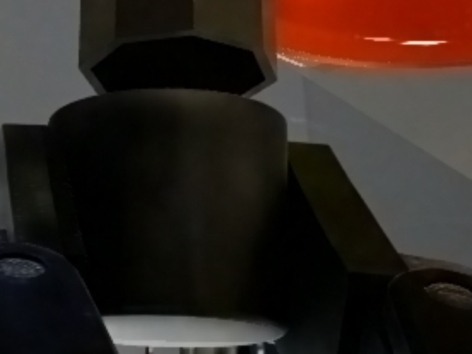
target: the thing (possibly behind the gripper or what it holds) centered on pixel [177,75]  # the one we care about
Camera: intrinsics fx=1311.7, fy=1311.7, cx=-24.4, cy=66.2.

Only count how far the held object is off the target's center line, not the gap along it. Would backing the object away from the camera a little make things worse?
Yes
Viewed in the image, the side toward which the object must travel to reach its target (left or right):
Right
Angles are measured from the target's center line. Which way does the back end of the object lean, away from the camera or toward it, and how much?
Away from the camera, 6 degrees.
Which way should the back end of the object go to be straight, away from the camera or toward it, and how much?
Toward the camera, 6 degrees.
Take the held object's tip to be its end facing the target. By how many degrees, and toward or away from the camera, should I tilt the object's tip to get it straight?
6 degrees, away from the camera.
